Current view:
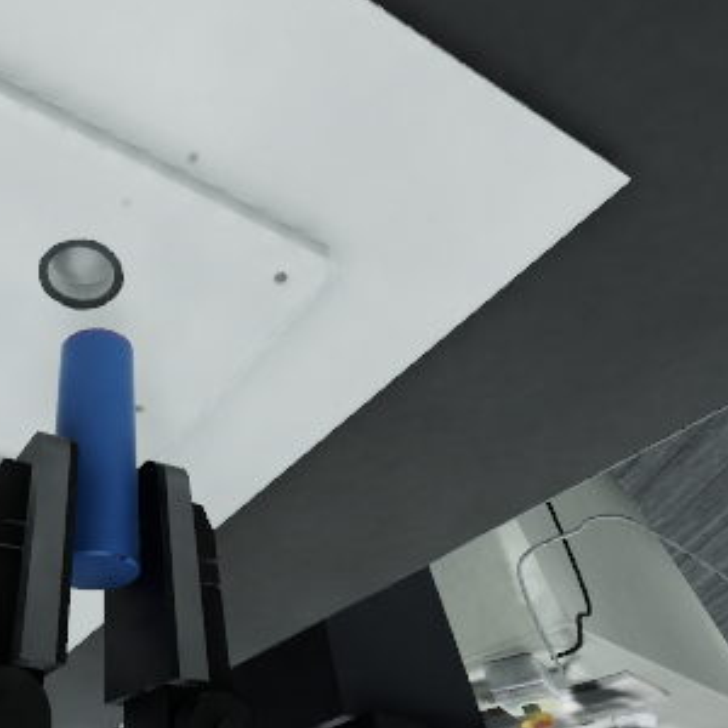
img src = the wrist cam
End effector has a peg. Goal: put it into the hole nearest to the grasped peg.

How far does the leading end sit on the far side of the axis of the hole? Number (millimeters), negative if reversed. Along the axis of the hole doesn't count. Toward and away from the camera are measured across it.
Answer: -2.0
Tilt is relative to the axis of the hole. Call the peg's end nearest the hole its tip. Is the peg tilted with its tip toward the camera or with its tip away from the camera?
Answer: It's tilted 5° with its tip toward the camera.
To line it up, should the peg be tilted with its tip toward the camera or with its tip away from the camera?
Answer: Tilt it 5° with its tip away from the camera.
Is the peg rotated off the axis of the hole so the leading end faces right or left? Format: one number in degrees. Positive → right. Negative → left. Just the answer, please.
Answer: -3
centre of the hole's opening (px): (80, 275)
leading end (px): (97, 351)
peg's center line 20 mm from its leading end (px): (95, 427)
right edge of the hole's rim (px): (114, 279)
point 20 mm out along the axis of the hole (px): (74, 326)
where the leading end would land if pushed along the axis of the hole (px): (103, 271)
